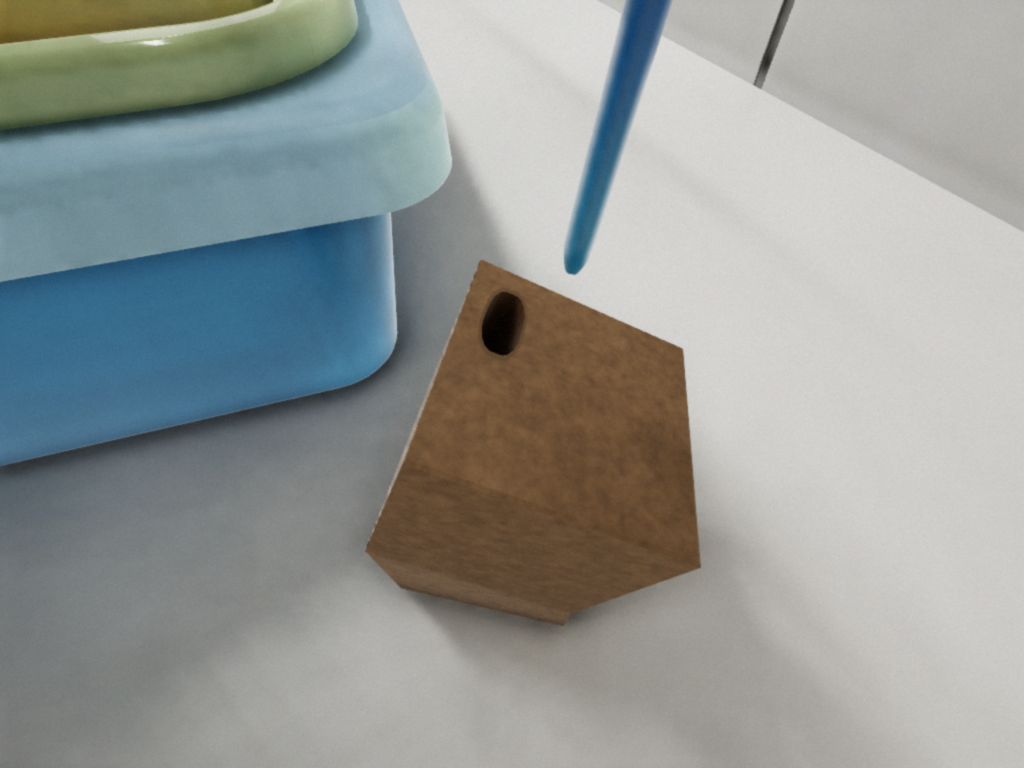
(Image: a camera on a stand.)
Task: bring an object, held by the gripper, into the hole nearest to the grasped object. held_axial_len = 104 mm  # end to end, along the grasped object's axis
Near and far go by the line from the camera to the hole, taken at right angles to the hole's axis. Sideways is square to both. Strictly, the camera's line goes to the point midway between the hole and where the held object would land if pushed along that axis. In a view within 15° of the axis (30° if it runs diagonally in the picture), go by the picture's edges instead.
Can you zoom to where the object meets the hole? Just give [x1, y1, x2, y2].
[360, 0, 950, 590]
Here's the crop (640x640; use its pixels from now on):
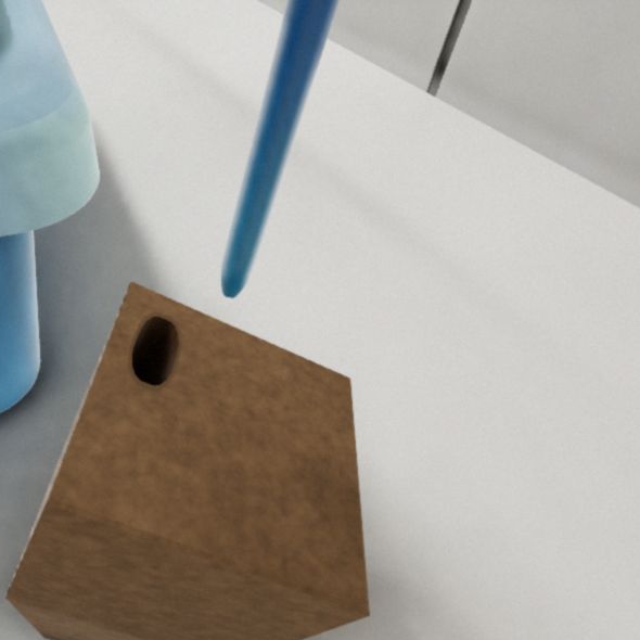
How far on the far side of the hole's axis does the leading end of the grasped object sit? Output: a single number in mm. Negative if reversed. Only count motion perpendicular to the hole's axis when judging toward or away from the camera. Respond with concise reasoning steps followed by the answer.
Leading end at (229,288), hole at (156,349)
Gap along the axis ≈ 20.6 mm
Pushed straight in, it lands at (171,383)
Its miss has a component of 22.2 px nearer to the camera
Scale that way ≈ 4.28 px/mm
Offset = 22.2 / 4.28 = 5.2 mm
Final answer: -5.2
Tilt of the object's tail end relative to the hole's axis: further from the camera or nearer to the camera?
Nearer
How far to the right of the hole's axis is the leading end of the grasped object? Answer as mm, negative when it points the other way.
+4.9
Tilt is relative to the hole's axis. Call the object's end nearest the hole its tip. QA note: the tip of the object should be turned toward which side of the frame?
Left
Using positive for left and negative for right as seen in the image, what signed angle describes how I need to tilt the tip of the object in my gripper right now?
13°
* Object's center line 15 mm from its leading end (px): (261,179)
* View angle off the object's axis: 49°
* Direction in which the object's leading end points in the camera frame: [-0.10, 0.54, 0.84]
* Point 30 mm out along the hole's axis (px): (242,188)
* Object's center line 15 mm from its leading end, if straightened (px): (294,184)
